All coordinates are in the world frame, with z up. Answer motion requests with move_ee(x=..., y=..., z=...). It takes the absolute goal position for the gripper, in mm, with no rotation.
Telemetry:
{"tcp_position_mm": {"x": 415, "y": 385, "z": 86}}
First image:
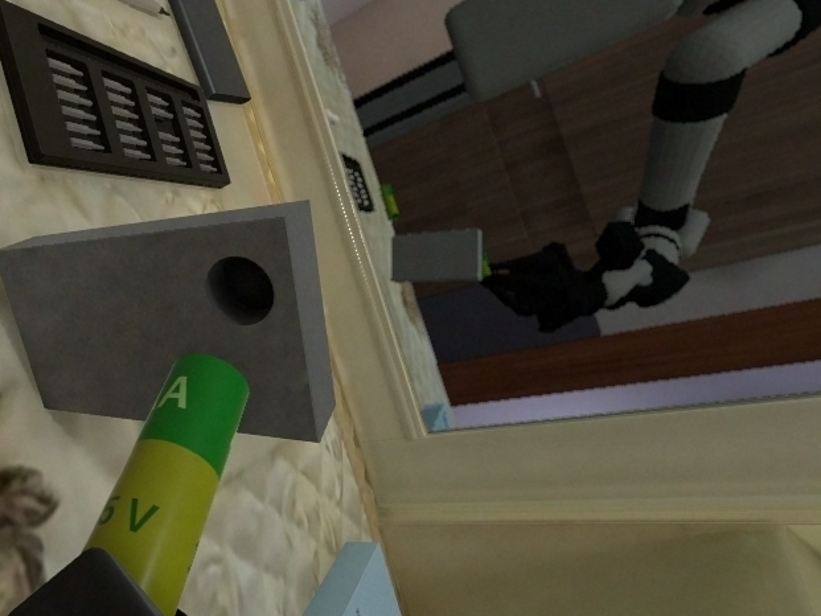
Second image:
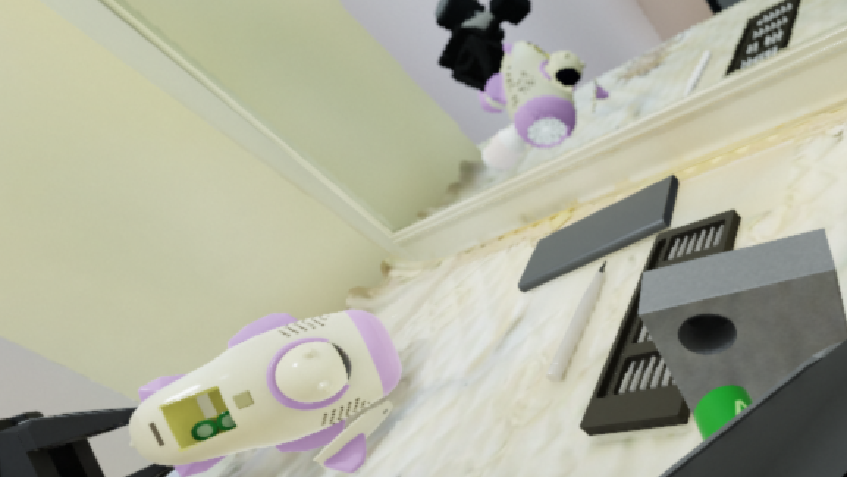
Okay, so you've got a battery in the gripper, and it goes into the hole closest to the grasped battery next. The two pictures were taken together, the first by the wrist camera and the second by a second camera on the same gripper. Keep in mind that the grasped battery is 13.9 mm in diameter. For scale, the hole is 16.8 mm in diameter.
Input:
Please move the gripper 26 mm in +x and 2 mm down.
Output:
move_ee(x=441, y=385, z=84)
